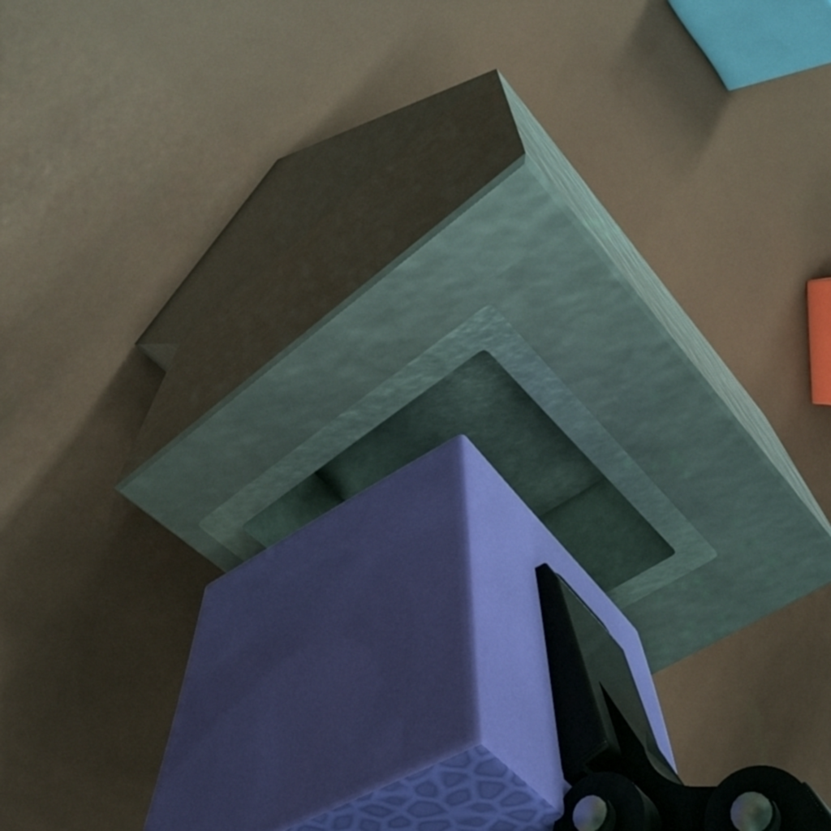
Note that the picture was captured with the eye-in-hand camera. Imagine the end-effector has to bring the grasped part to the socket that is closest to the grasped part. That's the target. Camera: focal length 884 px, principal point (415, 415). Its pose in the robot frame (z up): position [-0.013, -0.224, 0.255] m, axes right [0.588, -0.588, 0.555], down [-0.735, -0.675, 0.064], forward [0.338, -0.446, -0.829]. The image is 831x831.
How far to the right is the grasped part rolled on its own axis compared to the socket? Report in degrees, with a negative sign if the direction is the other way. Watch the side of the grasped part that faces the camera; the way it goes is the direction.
4

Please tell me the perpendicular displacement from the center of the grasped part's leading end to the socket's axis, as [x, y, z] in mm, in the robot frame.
[7.2, 1.6, 6.8]

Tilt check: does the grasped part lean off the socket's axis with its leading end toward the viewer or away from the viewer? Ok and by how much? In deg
toward, 1°

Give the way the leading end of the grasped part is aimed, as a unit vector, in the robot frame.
[0.70, 0.01, -0.72]

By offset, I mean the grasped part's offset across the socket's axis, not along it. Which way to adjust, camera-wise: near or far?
Near.

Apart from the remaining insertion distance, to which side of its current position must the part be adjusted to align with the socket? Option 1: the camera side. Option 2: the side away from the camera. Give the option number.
1

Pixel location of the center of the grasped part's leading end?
(425, 608)

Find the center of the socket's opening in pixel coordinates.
(460, 539)

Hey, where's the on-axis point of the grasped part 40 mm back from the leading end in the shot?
(427, 797)

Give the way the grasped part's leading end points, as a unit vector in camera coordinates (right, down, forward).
[0.00, -0.56, 0.83]

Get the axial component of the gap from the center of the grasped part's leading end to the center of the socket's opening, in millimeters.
12 mm
